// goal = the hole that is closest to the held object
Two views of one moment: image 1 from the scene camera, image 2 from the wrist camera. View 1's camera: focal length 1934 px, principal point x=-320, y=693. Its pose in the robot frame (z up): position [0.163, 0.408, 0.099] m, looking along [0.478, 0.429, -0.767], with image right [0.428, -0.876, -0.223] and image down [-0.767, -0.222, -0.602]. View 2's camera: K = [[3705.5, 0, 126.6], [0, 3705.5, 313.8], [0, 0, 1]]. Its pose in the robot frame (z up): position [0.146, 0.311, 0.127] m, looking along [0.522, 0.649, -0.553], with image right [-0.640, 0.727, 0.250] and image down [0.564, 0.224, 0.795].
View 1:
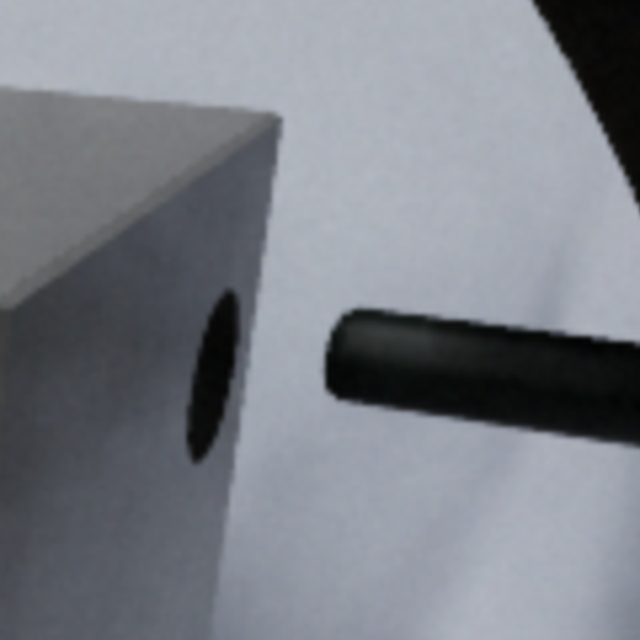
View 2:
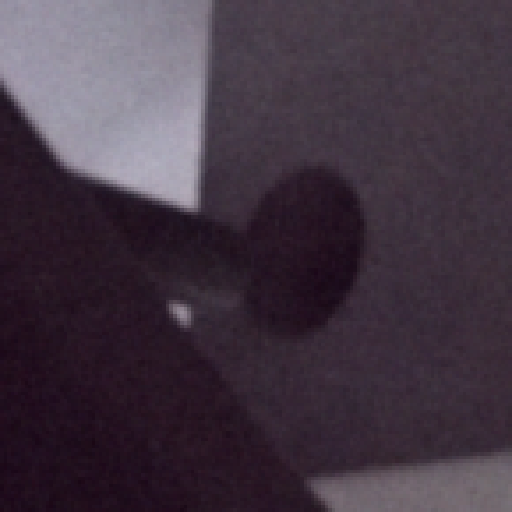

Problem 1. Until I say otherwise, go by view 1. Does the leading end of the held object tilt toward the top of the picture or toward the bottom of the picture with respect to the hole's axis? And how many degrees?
0.1 degrees down

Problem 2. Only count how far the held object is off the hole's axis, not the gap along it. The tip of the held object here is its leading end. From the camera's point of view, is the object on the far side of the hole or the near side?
The near side

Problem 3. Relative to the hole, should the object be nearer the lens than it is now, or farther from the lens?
Farther

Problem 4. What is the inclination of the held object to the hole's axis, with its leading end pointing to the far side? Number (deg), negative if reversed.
0.6
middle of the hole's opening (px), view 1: x=213, y=377
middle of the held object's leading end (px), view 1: x=330, y=351
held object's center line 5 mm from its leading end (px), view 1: x=442, y=367
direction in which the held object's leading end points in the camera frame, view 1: [-0.87, -0.22, 0.44]
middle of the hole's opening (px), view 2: x=300, y=253
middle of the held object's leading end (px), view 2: x=227, y=271
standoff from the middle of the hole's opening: 5.4 mm
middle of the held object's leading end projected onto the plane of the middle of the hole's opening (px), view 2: x=309, y=298
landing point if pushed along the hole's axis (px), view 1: x=215, y=335
